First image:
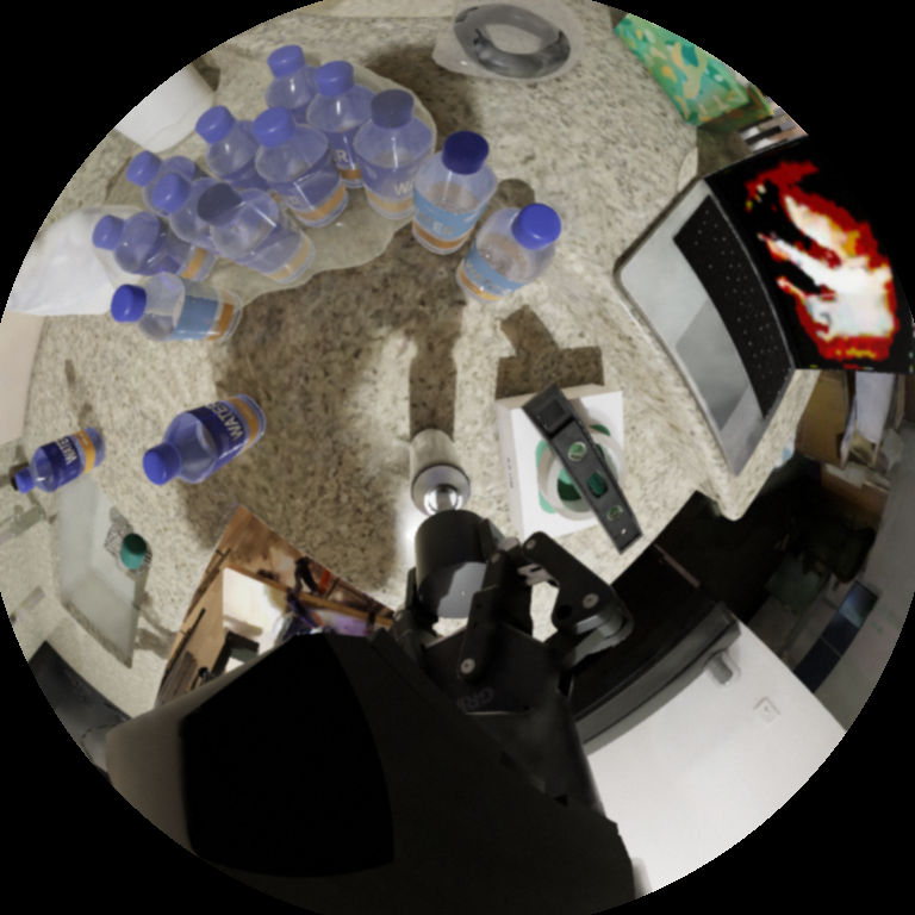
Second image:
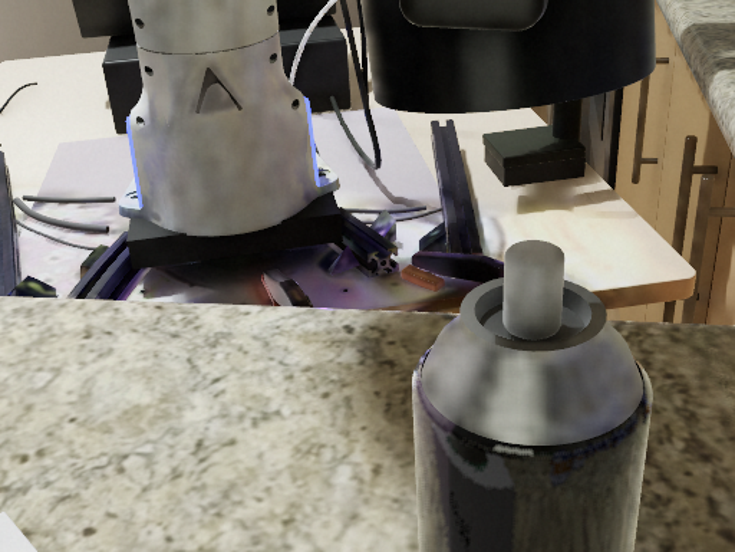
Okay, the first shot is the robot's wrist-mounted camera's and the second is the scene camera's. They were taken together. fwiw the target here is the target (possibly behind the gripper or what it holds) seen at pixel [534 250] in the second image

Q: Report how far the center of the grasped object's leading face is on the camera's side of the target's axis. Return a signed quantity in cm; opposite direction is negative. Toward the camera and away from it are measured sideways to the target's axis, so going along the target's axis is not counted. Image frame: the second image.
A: -0.4

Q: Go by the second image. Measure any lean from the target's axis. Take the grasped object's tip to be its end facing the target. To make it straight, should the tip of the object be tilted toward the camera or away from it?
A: The tip should be tilted 6° away from the camera.

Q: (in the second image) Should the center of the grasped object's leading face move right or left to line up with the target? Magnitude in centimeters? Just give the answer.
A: 0.5 cm right

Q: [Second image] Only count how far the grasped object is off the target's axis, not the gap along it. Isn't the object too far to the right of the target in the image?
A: No
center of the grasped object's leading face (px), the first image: (452,540)
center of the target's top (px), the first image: (445,508)
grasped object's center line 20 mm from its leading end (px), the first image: (456,560)
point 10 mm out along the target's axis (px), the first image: (446,515)
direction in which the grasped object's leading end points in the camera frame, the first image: [-0.14, -0.44, 0.89]
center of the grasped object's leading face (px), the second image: (510,80)
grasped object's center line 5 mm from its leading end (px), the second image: (508,52)
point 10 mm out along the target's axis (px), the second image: (536,205)
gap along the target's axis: 3.4 cm
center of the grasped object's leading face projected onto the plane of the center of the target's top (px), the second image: (507,240)
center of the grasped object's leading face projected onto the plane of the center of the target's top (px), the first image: (447,516)
